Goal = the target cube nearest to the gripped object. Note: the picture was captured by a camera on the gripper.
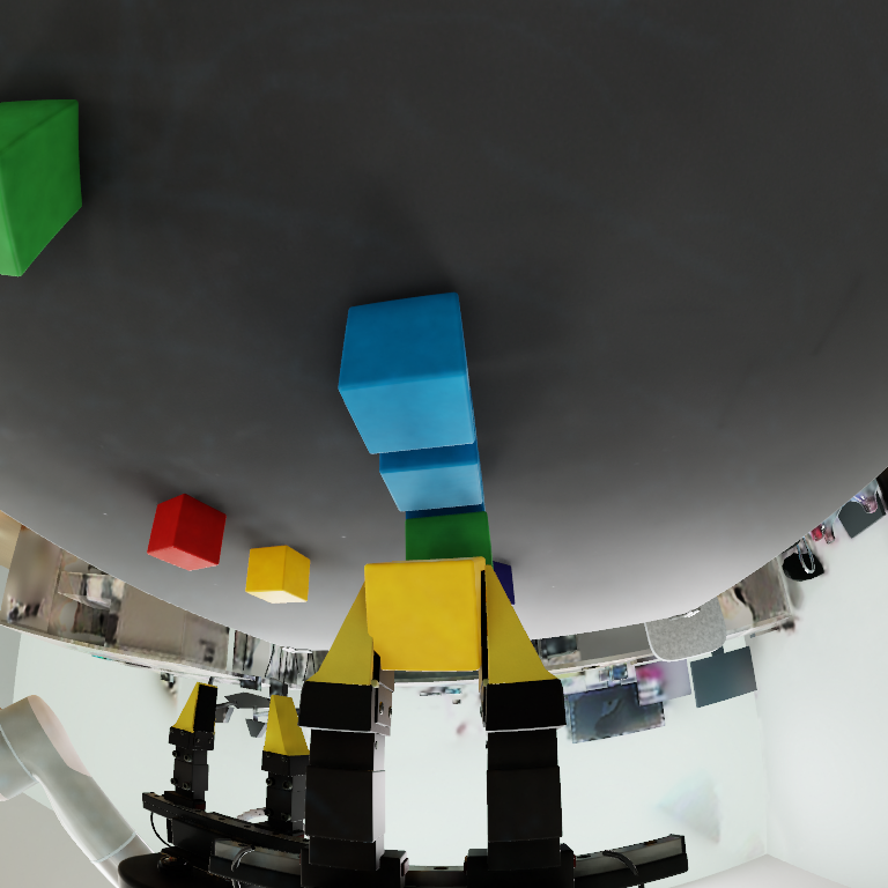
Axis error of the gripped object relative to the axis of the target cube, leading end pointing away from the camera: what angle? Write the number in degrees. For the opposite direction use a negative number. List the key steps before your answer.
If it were straight, the gripped object would be seen about 72° from end-on
It's seen about 91° from end-on
Its back end leans 91 - 72 = 19° away from the camera, so its leading end points towards the camera
Final answer: -19
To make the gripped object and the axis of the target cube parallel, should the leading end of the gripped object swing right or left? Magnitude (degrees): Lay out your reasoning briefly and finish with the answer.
Leading end at [429, 560]
20 mm back along its center line: [432, 627]
If it were straight, that would be at [431, 627]
The difference has a component of 1.0 px right
At about 3.51 px/mm, that's 1.0 / 3.51 = 0.3 mm
Its back end leans asin(0.3 / 20) = 1° that way, so its leading end points left
Final answer: right, 1 degree
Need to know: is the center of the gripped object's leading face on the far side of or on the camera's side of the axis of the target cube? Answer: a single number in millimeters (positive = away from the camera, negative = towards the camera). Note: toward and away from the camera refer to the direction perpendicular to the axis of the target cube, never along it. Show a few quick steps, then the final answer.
Leading end at [429, 560], target cube at [434, 490]
Gap along the axis ≈ 24.8 mm
Pushed straight on, it lands at [426, 485]
Its miss has a component of 4.5 px towards the camera
Scale that way ≈ 1.43 px/mm
Offset = 4.5 / 1.43 = 3.1 mm
Final answer: -3.1
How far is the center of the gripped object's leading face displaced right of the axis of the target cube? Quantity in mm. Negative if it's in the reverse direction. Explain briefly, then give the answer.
Leading end at [429, 560], target cube at [434, 490]
Gap along the axis ≈ 24.8 mm
Pushed straight on, it lands at [426, 485]
Its miss has a component of 8.2 px left
Scale that way ≈ 3.13 px/mm
Offset = 8.2 / 3.13 = 2.6 mm
Final answer: -2.6
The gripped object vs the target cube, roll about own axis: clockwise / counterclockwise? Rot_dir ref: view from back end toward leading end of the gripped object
counterclockwise
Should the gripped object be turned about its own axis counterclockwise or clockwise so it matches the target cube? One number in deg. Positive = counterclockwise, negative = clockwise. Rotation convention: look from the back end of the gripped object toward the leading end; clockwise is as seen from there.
-5
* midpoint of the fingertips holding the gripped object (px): [431, 582]
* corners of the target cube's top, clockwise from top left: [377, 472], [478, 461], [483, 505], [398, 513]
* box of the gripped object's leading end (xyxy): [362, 556, 485, 563]
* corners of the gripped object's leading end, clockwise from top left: [362, 563], [395, 560], [485, 556], [473, 559]
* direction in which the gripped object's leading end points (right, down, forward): [-0.06, -0.97, 0.23]
